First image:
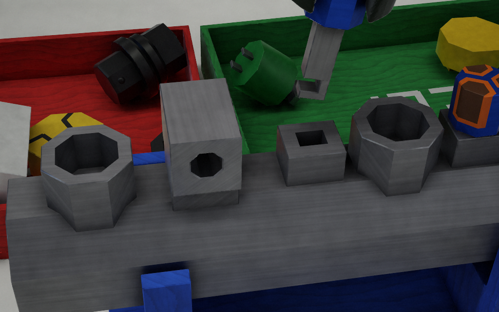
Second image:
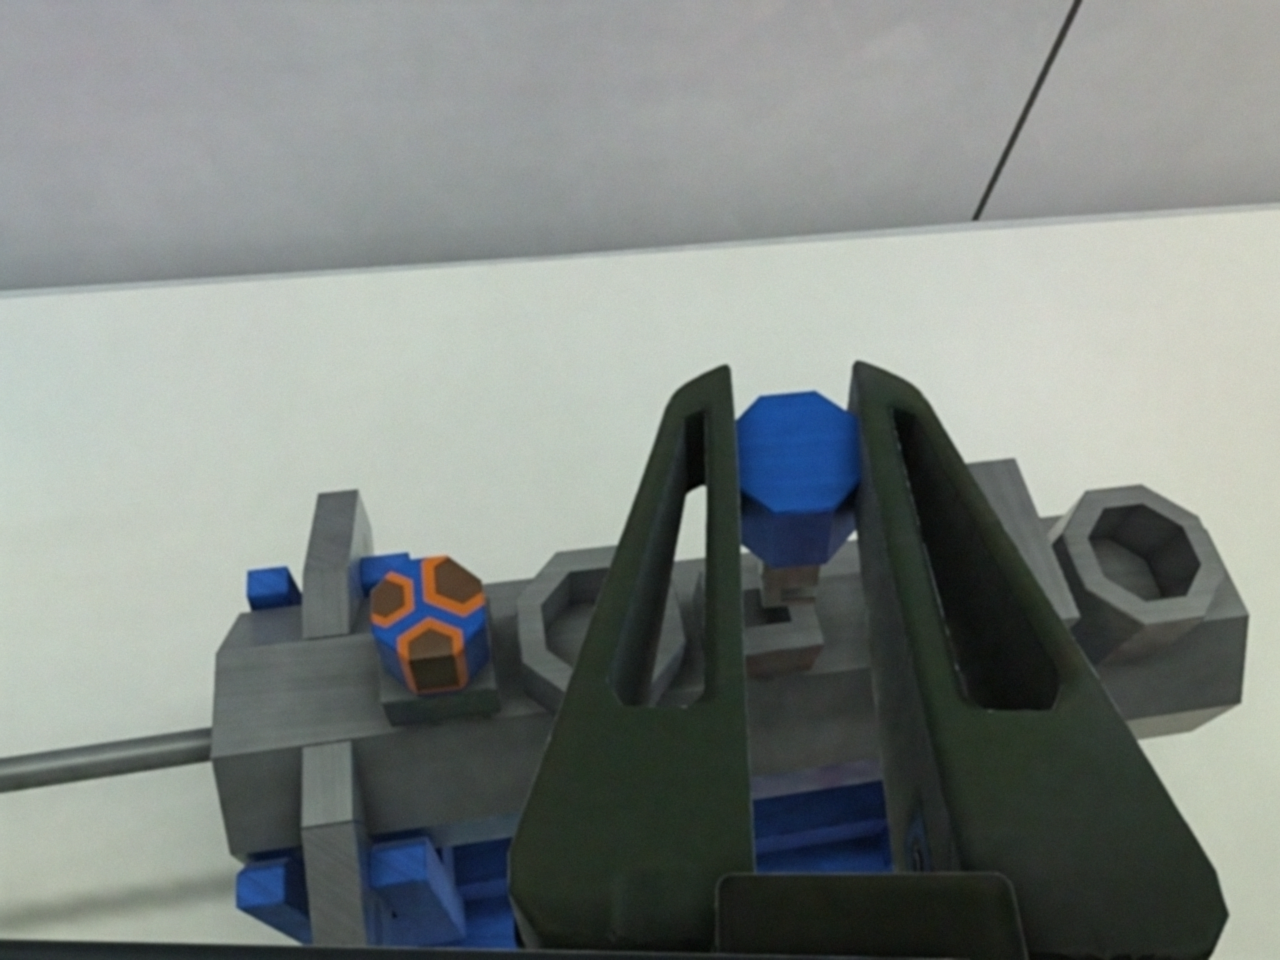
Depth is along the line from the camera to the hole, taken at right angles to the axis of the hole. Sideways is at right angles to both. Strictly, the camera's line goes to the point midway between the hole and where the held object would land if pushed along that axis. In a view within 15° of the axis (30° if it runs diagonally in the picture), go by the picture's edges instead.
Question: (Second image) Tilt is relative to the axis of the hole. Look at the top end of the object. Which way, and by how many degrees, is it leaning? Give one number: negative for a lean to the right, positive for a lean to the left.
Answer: +7.6°

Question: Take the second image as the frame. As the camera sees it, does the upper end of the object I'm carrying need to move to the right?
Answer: Yes

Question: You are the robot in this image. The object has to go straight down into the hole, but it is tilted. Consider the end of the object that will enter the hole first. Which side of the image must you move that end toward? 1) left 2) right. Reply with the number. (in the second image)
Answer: 1

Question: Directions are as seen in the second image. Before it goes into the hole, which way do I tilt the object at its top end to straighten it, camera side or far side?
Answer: Far side

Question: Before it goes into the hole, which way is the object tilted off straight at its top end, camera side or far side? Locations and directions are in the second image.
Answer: Camera side

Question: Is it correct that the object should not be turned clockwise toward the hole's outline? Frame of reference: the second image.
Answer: Yes

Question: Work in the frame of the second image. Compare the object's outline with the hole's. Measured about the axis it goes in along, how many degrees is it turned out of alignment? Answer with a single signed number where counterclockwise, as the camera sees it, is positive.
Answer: -6.8 degrees

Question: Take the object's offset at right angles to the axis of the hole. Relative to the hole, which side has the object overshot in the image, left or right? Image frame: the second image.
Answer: Right

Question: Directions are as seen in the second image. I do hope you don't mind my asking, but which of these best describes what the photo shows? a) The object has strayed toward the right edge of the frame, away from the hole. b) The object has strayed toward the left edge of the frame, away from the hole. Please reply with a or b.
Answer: a

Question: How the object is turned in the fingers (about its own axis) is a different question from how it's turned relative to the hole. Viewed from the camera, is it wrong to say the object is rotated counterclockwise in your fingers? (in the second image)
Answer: No

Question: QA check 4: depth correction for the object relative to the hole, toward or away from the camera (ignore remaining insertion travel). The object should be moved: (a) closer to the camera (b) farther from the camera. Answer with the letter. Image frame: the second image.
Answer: b

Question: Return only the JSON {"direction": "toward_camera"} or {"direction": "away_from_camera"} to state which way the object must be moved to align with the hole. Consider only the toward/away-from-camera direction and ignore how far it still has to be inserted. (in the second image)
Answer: {"direction": "away_from_camera"}

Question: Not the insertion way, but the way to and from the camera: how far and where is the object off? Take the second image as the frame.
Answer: 2 mm too close to the camera
